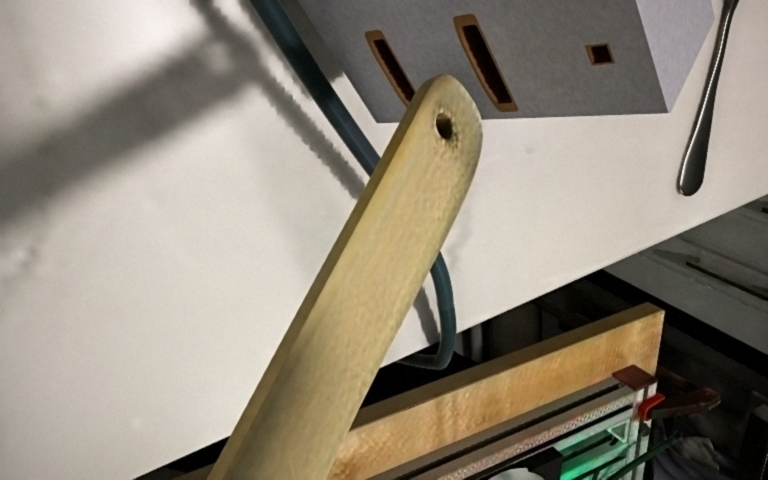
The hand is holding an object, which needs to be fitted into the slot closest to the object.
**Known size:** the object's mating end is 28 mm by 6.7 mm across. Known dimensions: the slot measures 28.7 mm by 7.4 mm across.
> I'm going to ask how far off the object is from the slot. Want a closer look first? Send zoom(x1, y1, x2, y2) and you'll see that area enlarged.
zoom(220, 0, 690, 470)
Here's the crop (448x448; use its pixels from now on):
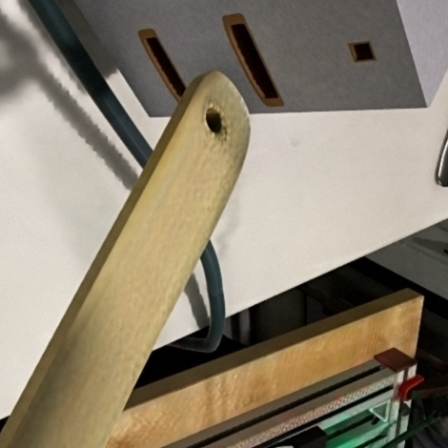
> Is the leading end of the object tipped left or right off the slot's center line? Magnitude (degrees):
6° left
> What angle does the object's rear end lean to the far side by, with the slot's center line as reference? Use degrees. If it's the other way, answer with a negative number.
-9
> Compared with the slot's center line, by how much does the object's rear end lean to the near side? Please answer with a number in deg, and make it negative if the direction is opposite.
9
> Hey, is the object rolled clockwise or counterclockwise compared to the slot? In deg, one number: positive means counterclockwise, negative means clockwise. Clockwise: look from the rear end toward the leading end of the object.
7
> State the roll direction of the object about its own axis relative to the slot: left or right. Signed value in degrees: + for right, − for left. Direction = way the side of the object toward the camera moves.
-7
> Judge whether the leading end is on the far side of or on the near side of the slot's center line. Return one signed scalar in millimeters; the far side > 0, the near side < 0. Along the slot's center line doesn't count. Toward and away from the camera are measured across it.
1
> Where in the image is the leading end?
(231, 92)
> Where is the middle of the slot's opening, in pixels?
(252, 63)
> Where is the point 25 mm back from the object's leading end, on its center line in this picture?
(203, 147)
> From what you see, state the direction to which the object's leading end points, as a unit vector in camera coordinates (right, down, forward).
[0.37, -0.75, 0.55]
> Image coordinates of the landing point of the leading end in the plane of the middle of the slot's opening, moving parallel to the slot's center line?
(250, 63)
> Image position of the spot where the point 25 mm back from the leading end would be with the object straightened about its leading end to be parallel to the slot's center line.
(191, 149)
